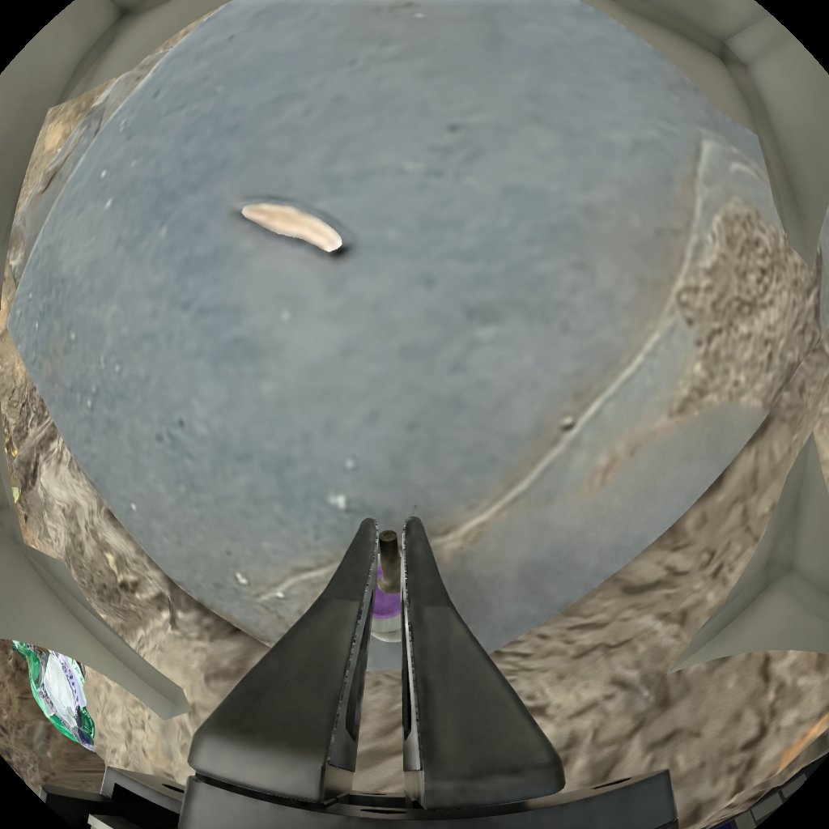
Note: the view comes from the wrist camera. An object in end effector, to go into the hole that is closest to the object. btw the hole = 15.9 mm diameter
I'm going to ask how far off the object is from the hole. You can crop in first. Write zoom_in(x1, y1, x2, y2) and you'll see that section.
zoom_in(300, 500, 430, 630)
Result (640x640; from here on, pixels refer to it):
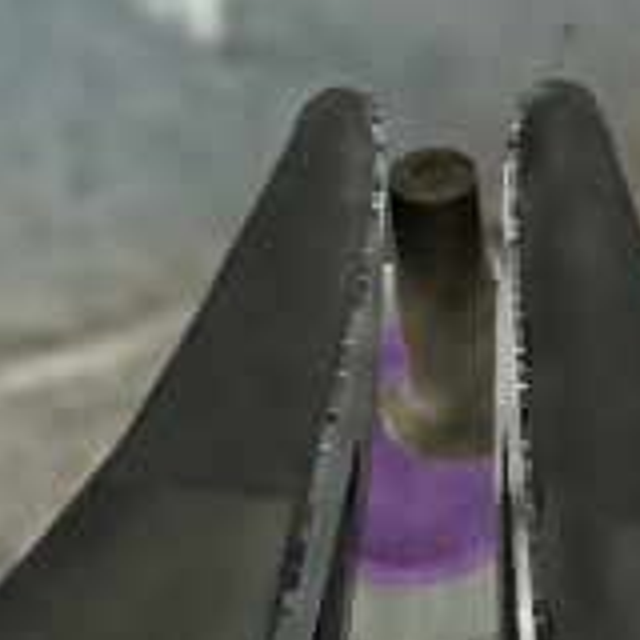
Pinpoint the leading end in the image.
(459, 423)
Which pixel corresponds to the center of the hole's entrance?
(407, 454)
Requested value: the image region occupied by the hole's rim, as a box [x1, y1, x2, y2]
[290, 343, 527, 568]
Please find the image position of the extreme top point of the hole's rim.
(411, 343)
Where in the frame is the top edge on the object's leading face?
(464, 370)
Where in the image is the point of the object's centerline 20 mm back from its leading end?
(435, 196)
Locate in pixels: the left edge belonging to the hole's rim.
(289, 450)
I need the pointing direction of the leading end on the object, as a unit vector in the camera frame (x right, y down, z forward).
[0.04, 0.94, 0.35]
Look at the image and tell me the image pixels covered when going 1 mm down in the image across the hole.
14.2
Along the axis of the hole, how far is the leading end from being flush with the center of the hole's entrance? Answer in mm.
Unclear from nearly end-on: roughly 0 to 8 mm. A side view would settle it.
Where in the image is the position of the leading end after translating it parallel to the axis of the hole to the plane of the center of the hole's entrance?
(463, 431)
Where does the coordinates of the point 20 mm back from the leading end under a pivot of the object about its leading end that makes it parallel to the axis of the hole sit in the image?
(427, 341)
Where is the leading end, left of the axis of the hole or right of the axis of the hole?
right
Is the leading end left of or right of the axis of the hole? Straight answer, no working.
right
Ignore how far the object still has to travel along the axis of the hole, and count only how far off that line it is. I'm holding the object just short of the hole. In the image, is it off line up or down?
up
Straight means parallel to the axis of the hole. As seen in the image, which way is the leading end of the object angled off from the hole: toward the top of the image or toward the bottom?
bottom
